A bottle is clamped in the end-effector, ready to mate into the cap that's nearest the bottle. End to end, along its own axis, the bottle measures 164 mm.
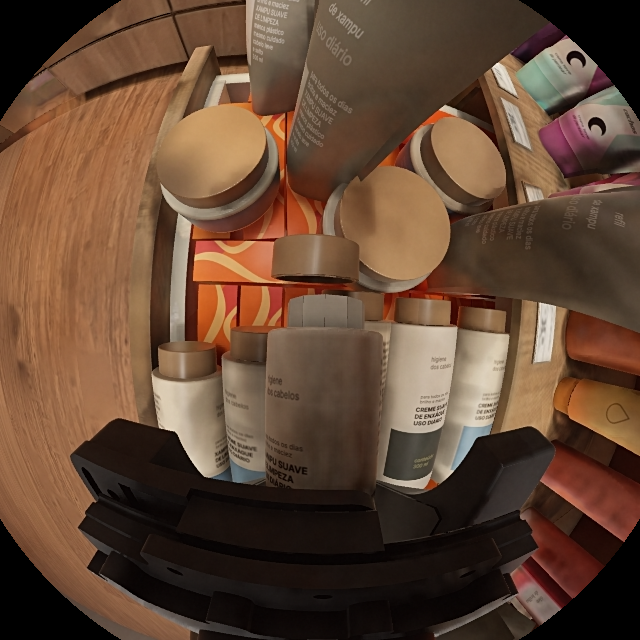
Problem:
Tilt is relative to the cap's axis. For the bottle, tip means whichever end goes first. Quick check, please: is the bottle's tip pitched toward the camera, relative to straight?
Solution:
No

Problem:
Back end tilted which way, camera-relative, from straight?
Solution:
Toward the camera.

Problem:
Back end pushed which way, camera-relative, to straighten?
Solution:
Away from the camera.

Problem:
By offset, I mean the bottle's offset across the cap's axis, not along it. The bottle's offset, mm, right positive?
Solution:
6.4 mm

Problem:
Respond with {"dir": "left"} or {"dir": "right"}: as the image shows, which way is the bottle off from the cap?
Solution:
{"dir": "right"}
